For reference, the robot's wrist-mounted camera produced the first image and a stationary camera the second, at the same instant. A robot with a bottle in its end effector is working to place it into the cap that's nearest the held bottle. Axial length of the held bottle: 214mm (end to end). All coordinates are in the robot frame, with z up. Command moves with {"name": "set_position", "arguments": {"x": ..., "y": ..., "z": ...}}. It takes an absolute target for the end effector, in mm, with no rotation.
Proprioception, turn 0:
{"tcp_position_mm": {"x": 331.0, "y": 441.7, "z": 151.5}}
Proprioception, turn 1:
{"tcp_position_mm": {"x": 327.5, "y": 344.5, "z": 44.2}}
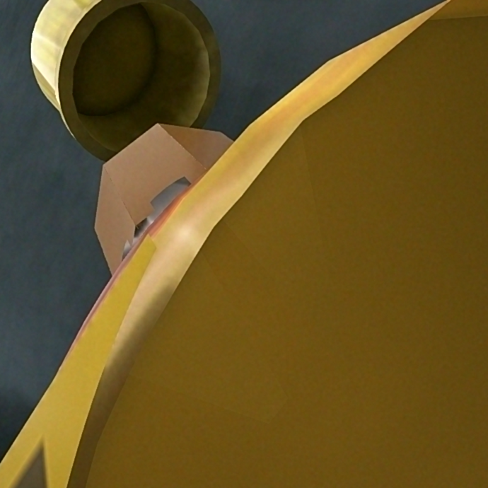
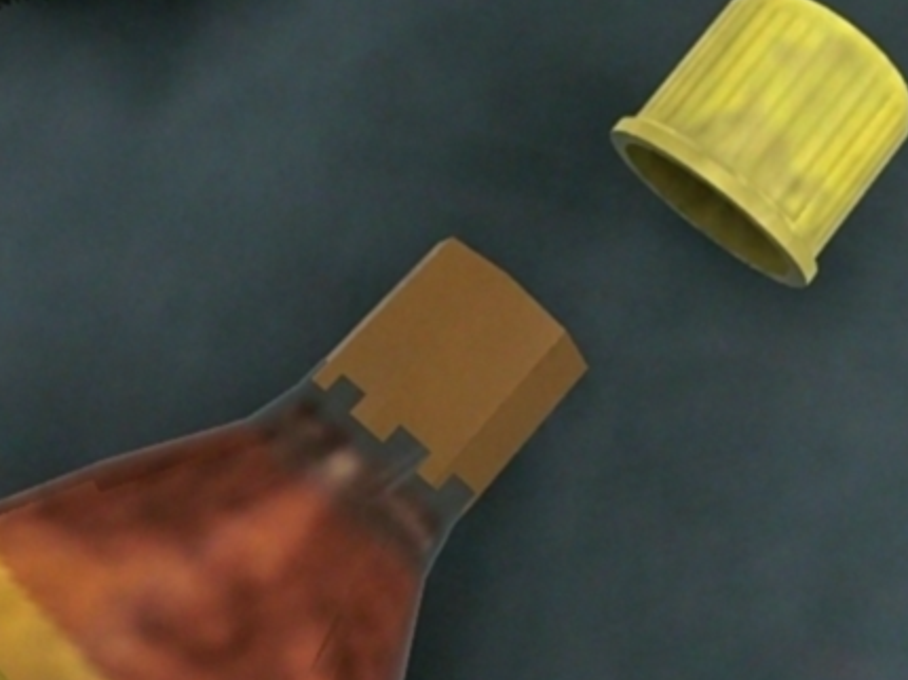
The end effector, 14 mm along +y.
{"name": "set_position", "arguments": {"x": 327.5, "y": 358.5, "z": 44.2}}
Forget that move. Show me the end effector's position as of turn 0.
{"x": 331.0, "y": 441.7, "z": 151.5}
